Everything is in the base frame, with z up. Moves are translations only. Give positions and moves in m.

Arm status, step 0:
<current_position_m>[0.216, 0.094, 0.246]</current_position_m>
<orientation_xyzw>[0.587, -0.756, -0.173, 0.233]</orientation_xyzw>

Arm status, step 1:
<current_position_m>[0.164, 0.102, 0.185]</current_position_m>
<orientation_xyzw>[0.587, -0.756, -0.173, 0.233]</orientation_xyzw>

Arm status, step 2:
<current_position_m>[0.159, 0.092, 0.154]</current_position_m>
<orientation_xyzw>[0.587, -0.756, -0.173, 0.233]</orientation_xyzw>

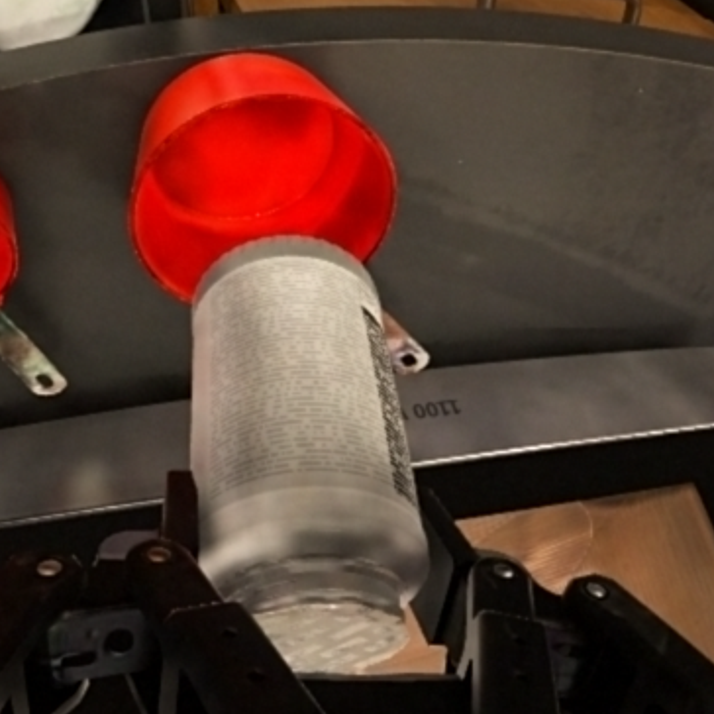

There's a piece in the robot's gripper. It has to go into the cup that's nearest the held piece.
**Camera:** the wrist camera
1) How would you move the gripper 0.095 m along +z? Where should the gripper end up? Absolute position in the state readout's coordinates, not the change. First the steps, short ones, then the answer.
Now at [0.159, 0.092, 0.154]
Move by [0.000, 0.000, 0.095]
x: 0.159 + 0.000 = 0.159
y: 0.092 + 0.000 = 0.092
z: 0.154 + 0.095 = 0.249
So: [0.159, 0.092, 0.249]
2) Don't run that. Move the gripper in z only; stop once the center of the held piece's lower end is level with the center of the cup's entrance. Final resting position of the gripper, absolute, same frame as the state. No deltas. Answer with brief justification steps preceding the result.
Now at [0.159, 0.092, 0.154]
Move by [0.000, 0.000, -0.048]
x: 0.159 + 0.000 = 0.159
y: 0.092 + 0.000 = 0.092
z: 0.154 - 0.048 = 0.106
So: [0.159, 0.092, 0.106]
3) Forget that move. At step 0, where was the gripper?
[0.216, 0.094, 0.246]
